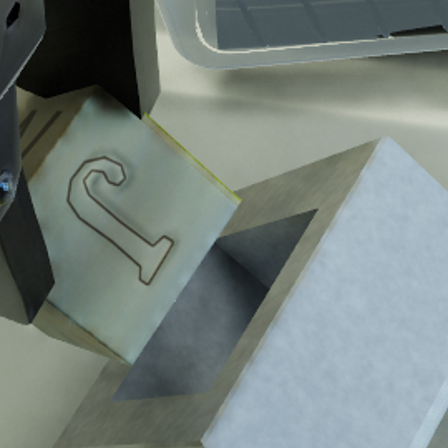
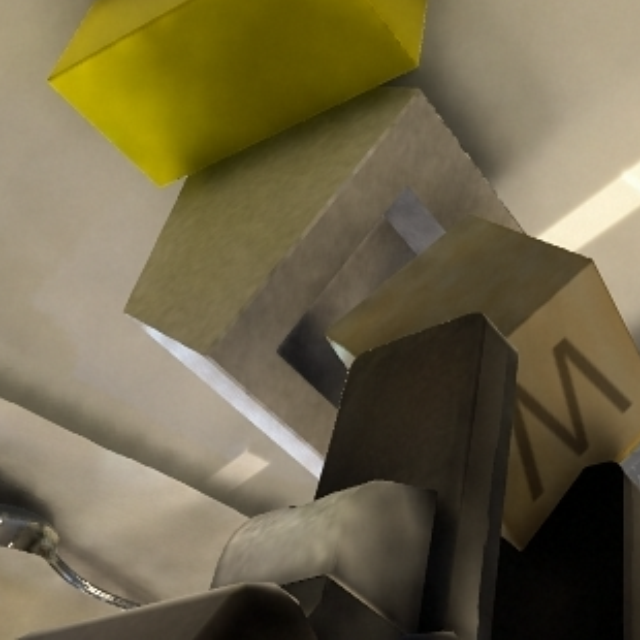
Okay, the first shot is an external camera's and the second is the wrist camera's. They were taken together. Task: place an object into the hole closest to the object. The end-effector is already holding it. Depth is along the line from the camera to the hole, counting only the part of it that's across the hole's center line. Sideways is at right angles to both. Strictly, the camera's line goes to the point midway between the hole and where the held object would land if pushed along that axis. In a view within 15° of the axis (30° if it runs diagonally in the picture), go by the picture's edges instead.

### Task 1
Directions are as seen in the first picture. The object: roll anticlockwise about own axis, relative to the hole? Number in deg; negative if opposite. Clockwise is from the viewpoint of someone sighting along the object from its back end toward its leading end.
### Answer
-9.1
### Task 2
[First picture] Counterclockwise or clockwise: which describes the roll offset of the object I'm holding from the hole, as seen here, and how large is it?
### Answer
Clockwise, 9.1°.
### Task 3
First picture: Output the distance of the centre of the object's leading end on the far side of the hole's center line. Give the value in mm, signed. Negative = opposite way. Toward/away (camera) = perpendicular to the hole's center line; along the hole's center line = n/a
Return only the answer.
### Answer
-2
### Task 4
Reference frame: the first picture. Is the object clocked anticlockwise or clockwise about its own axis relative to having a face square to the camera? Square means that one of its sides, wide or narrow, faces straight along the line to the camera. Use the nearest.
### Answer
Anticlockwise
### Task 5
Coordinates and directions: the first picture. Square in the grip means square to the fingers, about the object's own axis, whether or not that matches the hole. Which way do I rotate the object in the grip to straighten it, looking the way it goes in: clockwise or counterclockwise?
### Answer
counterclockwise
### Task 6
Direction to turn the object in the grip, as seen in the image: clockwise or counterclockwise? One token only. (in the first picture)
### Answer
counterclockwise
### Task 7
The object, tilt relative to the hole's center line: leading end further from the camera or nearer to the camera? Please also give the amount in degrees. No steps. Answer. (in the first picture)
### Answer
10.4° further
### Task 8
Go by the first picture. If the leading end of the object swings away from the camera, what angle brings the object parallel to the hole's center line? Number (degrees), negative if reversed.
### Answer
-10.4
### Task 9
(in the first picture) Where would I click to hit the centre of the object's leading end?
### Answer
(141, 271)
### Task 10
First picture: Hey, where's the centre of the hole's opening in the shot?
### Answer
(210, 308)
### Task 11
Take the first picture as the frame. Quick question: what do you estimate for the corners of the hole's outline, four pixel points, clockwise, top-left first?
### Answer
(211, 239), (320, 205), (207, 392), (107, 404)
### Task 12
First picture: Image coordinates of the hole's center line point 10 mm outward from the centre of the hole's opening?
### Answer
(164, 270)
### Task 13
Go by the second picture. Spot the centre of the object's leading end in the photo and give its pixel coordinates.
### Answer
(441, 340)
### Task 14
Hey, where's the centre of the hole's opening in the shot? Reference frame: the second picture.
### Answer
(403, 327)
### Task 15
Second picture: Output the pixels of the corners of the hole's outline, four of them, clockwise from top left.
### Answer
(406, 182), (506, 307), (399, 468), (275, 351)
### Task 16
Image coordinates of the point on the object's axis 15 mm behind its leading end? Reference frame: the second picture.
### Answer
(495, 375)
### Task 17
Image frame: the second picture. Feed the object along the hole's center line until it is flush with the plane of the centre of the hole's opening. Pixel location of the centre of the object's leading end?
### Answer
(390, 321)
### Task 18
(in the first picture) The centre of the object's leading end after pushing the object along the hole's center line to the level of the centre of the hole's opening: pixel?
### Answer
(203, 322)
